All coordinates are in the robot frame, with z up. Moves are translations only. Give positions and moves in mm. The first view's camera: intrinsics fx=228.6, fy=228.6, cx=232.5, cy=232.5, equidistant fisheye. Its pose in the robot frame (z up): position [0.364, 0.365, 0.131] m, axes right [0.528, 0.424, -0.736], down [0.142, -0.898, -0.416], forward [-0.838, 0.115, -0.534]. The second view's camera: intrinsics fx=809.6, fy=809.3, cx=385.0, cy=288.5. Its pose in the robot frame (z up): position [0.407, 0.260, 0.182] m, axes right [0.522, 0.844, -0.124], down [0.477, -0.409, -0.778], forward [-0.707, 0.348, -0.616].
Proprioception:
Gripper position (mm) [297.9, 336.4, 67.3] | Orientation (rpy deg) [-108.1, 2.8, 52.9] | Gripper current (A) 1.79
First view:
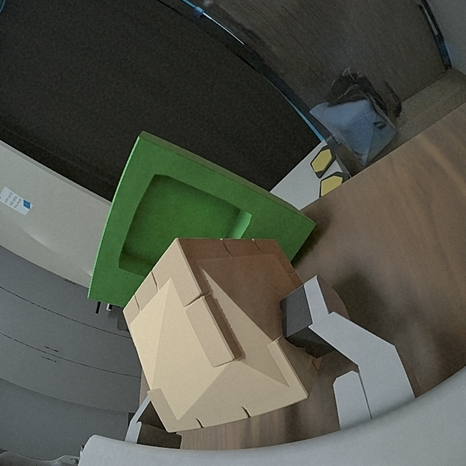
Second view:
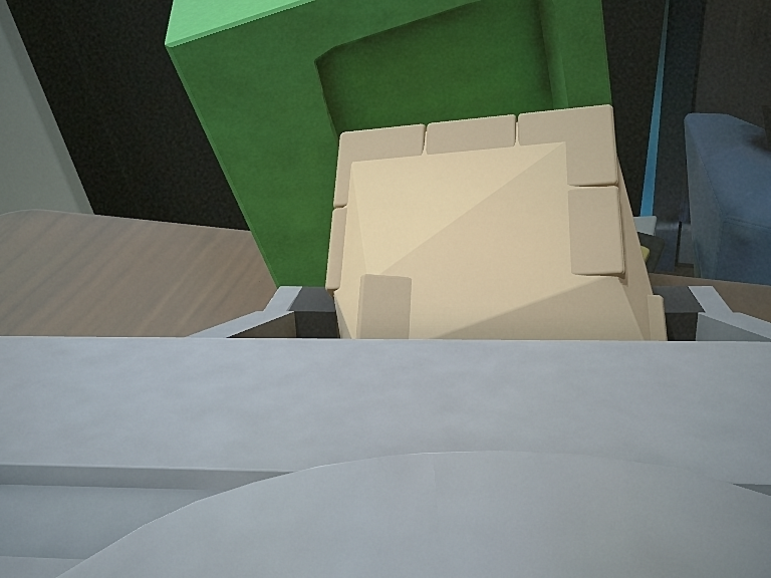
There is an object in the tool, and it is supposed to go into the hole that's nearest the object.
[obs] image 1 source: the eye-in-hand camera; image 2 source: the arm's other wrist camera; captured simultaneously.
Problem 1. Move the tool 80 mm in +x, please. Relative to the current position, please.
[80.0, 0.0, 0.0]

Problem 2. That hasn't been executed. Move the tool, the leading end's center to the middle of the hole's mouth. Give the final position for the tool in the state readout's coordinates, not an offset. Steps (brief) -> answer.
Now at [297.9, 336.4, 67.3]
Move by [-27.7, 10.2, 1.7]
x: 297.9 - 27.7 = 270.2
y: 336.4 + 10.2 = 346.6
z: 67.3 + 1.7 = 69.0
Answer: [270.2, 346.6, 69.0]

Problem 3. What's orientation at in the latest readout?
[-108.1, 2.8, 52.9]
